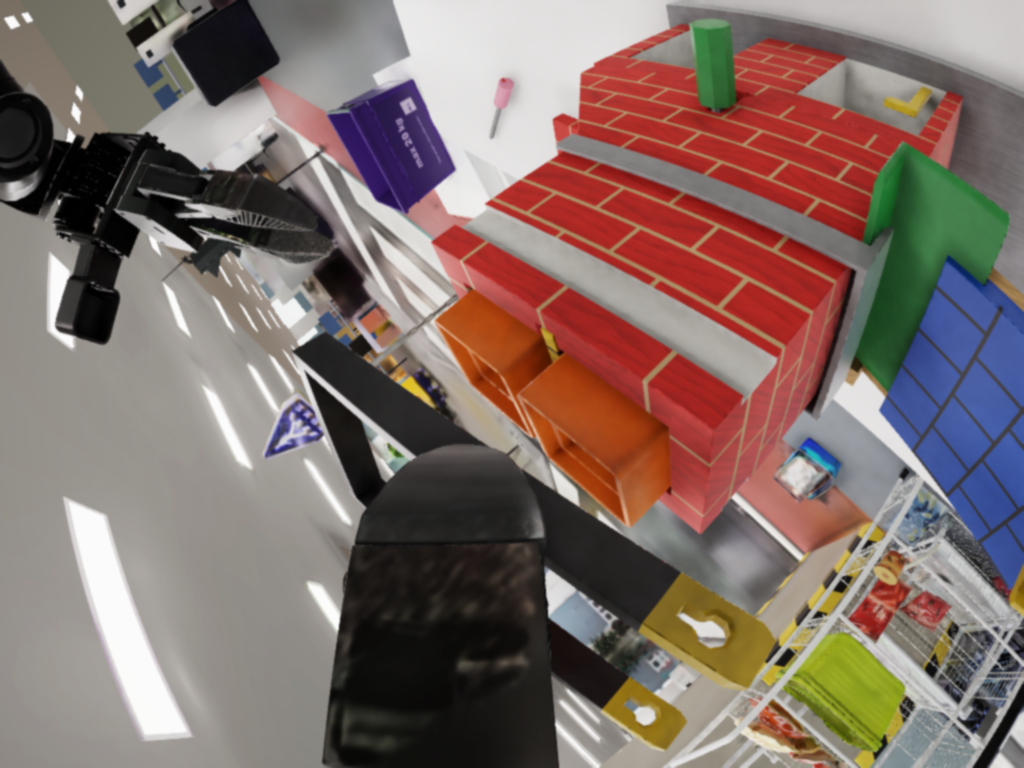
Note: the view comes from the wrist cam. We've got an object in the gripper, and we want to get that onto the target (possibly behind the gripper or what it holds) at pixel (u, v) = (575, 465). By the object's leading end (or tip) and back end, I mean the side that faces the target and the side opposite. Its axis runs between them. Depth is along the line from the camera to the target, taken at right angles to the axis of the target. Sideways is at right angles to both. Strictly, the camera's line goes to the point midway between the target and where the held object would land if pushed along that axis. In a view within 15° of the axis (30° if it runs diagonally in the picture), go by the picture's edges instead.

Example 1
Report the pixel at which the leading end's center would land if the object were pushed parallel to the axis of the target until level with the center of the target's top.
(573, 463)

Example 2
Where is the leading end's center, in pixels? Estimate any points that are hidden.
(498, 531)

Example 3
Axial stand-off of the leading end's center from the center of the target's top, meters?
0.0305 m

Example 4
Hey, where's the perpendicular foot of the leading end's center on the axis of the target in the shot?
(499, 533)

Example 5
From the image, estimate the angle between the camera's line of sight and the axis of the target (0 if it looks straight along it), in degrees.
79 degrees

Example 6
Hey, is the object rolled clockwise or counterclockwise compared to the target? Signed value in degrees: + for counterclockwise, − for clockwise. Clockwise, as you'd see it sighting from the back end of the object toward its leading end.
0

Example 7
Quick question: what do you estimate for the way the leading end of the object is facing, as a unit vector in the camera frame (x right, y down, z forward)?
[0.68, -0.50, 0.54]

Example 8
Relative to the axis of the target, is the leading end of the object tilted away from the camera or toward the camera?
away

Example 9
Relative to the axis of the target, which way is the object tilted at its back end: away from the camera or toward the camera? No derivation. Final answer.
toward

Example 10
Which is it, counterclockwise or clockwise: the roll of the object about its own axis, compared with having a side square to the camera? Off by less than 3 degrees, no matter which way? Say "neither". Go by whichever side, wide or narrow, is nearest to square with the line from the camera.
counterclockwise

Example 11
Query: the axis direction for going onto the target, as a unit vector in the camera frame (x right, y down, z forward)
[0.74, -0.64, 0.21]
